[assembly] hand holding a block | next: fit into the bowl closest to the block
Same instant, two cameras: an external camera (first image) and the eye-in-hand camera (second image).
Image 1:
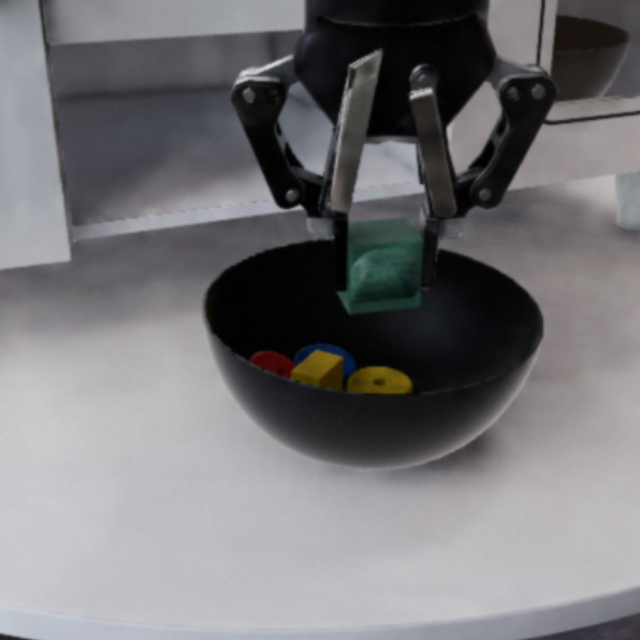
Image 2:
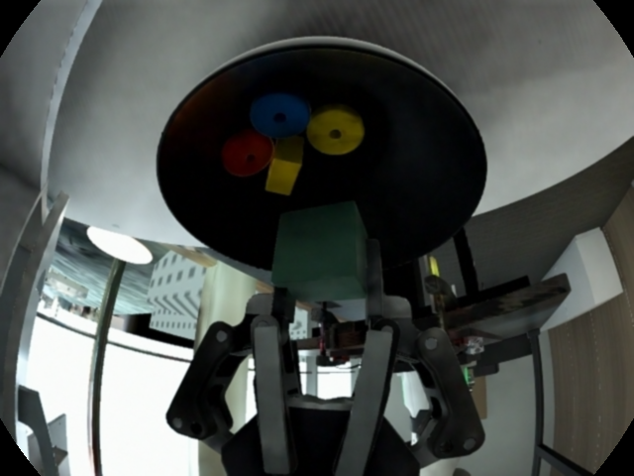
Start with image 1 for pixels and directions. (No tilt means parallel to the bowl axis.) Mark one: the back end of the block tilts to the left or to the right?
left
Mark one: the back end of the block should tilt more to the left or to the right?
right
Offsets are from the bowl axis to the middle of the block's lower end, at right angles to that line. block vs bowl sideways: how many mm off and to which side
2.8 mm, right
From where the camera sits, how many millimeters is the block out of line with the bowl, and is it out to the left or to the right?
2.8 mm, to the right
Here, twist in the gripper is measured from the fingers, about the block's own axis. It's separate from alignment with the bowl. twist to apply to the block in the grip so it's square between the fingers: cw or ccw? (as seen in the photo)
cw
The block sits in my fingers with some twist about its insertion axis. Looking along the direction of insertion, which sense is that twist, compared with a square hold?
Counterclockwise
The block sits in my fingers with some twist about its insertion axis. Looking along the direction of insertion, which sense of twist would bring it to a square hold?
Clockwise
